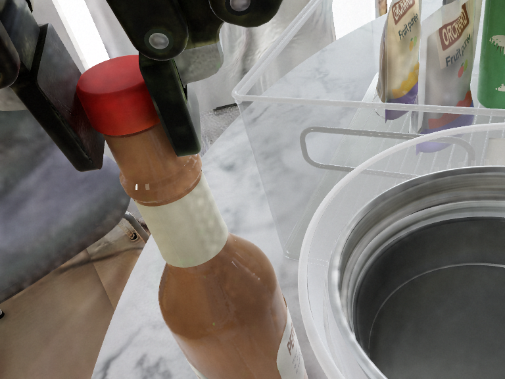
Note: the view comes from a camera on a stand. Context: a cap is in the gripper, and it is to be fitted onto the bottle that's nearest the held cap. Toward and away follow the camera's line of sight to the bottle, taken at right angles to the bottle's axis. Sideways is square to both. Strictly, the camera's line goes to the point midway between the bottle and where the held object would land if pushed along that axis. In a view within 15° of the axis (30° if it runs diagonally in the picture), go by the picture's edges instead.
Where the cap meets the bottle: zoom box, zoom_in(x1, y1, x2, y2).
zoom_in(70, 30, 210, 170)
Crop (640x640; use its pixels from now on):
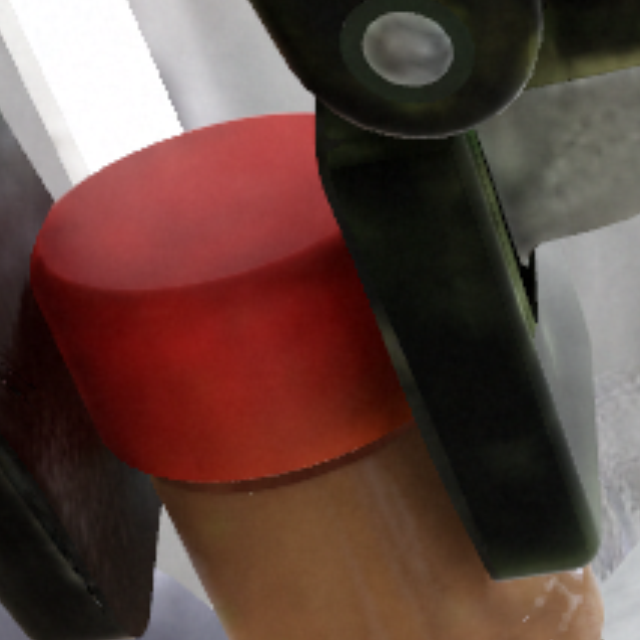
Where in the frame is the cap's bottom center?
(287, 371)
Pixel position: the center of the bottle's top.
(305, 389)
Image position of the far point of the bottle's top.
(274, 319)
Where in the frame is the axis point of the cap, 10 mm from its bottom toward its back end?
(240, 230)
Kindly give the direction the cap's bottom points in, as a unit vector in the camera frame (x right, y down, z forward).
[0.13, 0.76, 0.64]
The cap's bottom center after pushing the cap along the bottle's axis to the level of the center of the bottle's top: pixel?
(295, 391)
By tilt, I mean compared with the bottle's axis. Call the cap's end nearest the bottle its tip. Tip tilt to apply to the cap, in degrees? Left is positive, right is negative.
-5°
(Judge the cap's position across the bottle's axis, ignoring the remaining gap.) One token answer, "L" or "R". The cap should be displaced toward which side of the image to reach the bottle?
R
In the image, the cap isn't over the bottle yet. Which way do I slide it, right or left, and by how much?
Right, 0.6 mm
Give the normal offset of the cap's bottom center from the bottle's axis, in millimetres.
0.7 mm
